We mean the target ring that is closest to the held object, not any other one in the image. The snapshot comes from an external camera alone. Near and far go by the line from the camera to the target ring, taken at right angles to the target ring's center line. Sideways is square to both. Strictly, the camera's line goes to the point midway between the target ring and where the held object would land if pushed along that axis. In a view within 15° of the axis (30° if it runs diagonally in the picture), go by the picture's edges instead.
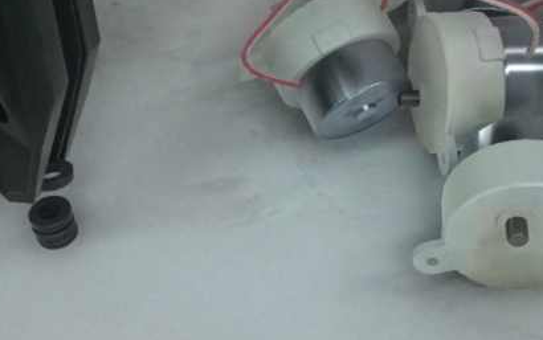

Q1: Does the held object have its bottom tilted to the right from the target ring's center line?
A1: no
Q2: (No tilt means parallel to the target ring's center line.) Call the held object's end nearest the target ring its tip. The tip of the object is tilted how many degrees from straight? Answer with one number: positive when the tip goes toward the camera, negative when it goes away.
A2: +10°
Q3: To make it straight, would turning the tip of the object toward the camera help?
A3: No
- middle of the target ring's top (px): (49, 210)
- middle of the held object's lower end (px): (52, 179)
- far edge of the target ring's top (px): (43, 196)
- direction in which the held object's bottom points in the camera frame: [0.08, 0.81, 0.58]
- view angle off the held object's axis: 57°
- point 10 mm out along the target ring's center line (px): (36, 178)
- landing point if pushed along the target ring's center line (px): (64, 209)
